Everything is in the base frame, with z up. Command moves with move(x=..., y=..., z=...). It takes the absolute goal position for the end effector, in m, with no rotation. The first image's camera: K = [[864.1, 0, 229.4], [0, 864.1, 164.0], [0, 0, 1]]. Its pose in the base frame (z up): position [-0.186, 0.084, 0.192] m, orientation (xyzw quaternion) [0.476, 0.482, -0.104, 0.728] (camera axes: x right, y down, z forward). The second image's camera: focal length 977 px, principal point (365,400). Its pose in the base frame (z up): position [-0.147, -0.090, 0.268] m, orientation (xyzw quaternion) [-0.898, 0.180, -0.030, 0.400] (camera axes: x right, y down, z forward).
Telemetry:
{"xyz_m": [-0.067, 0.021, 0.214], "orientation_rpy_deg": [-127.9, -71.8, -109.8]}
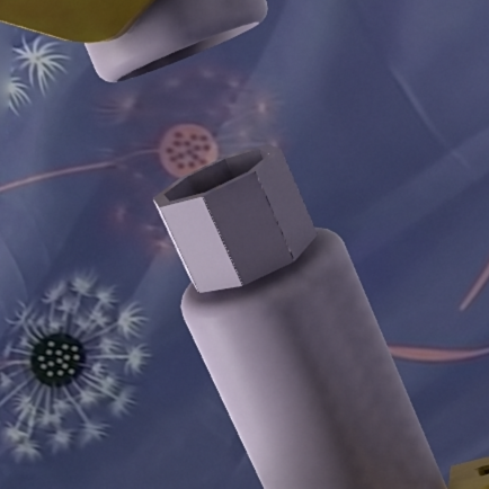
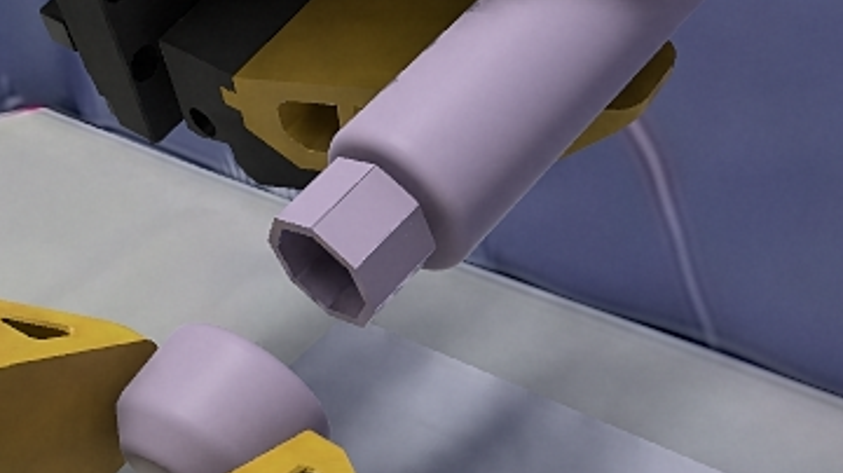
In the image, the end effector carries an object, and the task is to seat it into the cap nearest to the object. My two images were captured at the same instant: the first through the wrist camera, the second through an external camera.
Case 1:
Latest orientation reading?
[-127.9, -71.8, -109.8]
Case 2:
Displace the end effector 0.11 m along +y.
move(x=-0.067, y=0.131, z=0.214)
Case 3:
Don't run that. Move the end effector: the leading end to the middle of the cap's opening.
move(x=-0.078, y=0.013, z=0.208)
